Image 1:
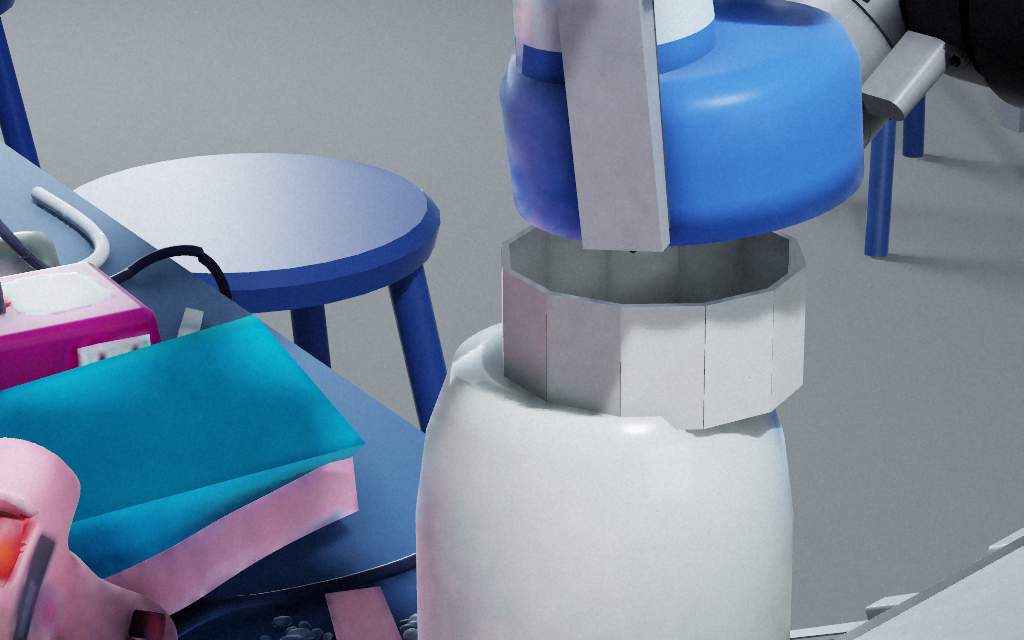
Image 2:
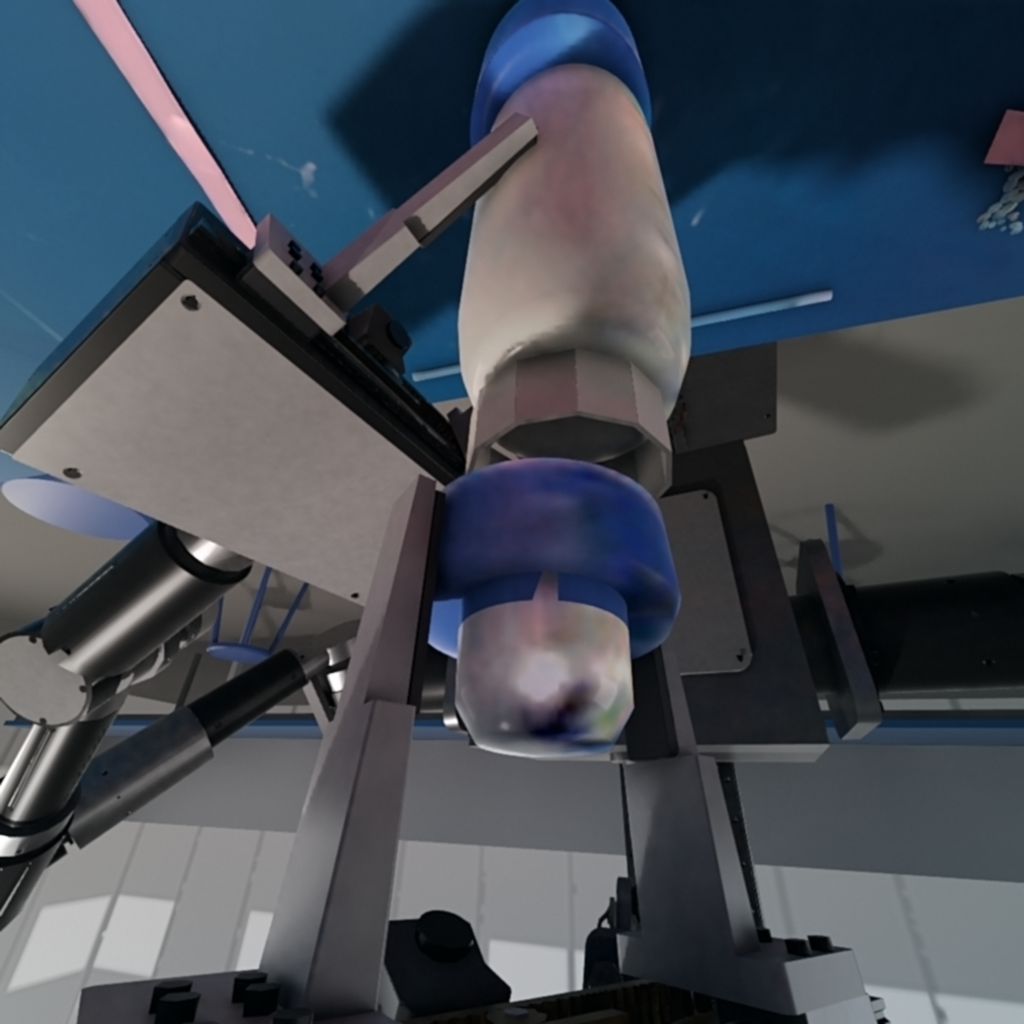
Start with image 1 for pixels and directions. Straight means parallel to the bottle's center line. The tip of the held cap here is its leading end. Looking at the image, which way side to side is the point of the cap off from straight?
Right
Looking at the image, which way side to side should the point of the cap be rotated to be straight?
Left
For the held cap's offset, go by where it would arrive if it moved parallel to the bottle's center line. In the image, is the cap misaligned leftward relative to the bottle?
No
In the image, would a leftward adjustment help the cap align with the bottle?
Yes
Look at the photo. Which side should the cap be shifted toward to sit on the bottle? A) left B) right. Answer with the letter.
A
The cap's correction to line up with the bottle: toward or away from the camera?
Away
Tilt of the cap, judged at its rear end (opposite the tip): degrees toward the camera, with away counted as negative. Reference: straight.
2°
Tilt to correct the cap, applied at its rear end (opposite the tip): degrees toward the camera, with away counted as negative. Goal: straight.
-2°
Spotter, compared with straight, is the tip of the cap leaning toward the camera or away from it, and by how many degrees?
Away from the camera, 2°
